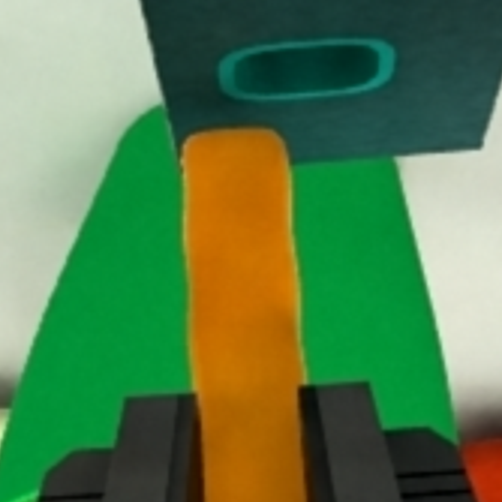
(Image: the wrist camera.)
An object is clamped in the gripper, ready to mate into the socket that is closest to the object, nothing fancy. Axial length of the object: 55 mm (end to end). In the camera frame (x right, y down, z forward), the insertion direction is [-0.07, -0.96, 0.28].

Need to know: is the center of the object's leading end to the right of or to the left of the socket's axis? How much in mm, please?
Left, 8.5 mm
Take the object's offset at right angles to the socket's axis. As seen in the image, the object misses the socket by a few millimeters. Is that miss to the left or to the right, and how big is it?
To the left, 8.5 mm
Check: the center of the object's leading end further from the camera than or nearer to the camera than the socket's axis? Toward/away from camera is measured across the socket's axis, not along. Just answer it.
Further
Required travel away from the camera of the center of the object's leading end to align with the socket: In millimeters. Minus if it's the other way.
-4.1
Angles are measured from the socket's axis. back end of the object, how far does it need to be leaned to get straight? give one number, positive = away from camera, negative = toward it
+13°
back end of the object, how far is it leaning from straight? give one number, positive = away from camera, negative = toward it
-13°
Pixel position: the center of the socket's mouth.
(306, 70)
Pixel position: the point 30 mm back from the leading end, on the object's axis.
(248, 403)
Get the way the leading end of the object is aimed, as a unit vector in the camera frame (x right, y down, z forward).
[-0.06, -0.88, 0.48]
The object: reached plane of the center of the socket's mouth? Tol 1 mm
No
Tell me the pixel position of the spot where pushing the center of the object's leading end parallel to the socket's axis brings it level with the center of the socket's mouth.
(229, 90)
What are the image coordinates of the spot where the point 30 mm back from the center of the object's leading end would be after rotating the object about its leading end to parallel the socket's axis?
(254, 421)
